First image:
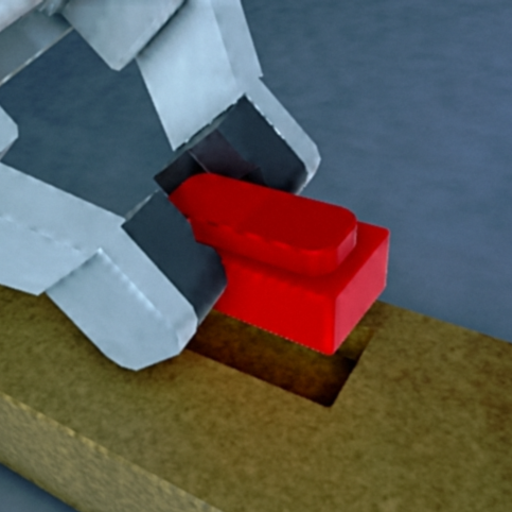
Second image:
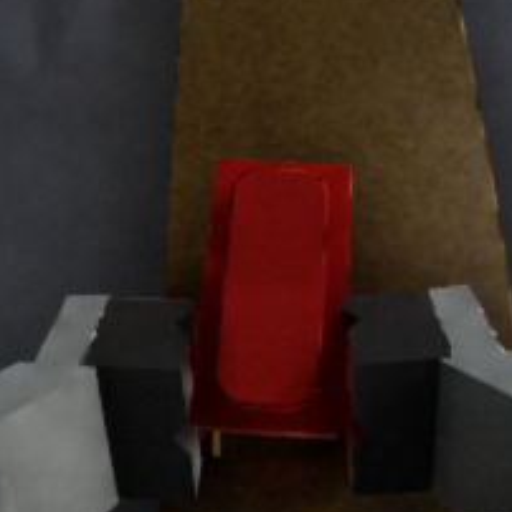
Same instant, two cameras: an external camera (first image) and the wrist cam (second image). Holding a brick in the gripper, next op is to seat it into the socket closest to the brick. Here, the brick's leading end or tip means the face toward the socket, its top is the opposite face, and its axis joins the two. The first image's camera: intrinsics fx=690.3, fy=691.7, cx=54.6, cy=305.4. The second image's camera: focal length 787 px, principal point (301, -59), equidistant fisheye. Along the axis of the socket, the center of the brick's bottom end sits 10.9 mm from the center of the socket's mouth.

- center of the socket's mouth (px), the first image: (252, 329)
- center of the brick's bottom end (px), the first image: (259, 283)
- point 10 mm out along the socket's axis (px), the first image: (253, 285)
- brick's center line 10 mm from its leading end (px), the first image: (255, 231)
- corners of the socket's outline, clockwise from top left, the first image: (190, 267), (375, 330), (330, 408), (138, 329)
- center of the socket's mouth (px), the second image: (279, 336)
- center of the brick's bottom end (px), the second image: (276, 308)
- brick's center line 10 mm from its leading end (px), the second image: (274, 291)
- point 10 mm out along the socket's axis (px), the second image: (276, 317)
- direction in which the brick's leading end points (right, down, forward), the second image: [0.00, 0.62, 0.79]
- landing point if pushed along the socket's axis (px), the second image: (280, 330)
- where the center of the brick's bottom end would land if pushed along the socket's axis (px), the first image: (257, 332)

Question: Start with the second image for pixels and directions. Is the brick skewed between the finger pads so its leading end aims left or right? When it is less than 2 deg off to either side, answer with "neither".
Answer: neither

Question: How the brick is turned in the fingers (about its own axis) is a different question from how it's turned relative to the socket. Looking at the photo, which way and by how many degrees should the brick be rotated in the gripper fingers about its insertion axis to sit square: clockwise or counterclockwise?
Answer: counterclockwise, 6°

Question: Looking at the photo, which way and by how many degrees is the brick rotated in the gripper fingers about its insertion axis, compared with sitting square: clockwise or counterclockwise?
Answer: clockwise, 6°

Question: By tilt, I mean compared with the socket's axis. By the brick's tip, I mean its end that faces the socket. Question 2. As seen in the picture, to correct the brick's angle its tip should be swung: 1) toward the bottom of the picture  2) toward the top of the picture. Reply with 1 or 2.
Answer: 1

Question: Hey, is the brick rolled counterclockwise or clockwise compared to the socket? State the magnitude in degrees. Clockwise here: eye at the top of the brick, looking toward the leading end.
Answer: 5 deg clockwise

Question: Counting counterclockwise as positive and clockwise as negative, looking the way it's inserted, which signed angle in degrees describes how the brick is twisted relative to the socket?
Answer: -5°

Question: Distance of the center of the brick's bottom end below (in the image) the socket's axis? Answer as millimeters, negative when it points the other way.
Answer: -0.9

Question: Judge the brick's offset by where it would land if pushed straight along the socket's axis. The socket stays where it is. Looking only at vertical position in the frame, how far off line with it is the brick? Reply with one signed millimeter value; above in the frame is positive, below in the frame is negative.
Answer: +0.9 mm

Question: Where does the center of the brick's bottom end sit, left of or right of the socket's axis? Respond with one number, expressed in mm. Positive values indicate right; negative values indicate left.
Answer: 0.1
